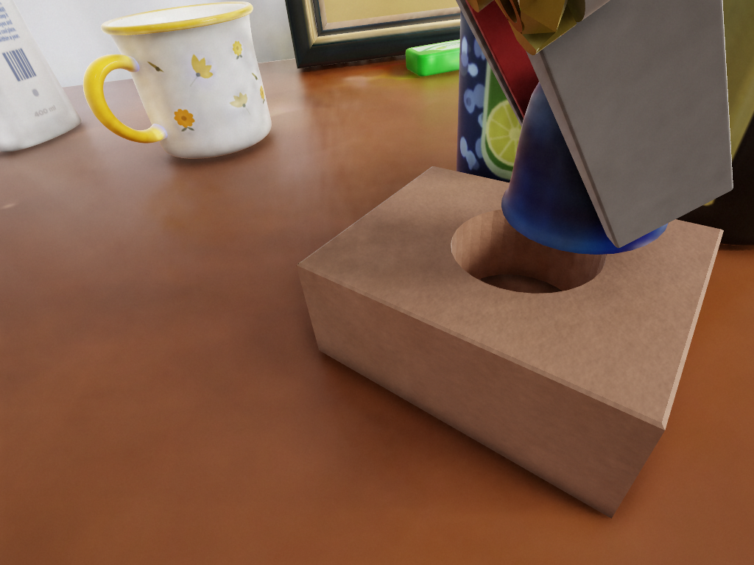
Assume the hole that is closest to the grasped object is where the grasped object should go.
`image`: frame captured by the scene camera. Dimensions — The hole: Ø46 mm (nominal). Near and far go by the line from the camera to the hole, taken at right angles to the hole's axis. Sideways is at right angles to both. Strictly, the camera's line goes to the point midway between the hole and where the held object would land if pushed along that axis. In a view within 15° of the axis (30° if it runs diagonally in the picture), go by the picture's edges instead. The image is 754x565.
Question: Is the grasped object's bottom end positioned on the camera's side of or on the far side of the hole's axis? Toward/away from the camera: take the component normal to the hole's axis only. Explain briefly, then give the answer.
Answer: Lower end at (580, 205), hole at (525, 245)
Gap along the axis ≈ 17.6 mm
Pushed straight in, it lands at (568, 257)
Its miss has a component of 5.7 px towards the camera
Scale that way ≈ 1.86 px/mm
Offset = 5.7 / 1.86 = 3.1 mm
=> Camera's side
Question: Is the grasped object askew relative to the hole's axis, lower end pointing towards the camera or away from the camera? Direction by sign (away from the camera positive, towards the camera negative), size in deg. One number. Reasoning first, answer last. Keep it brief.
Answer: If it were straight, the grasped object would be seen about 62° from end-on
It's seen about 57° from end-on
Its back end leans 62 - 57 = 5° towards the camera, so its lower end points away from the camera
=> 5
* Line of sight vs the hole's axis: 56 degrees
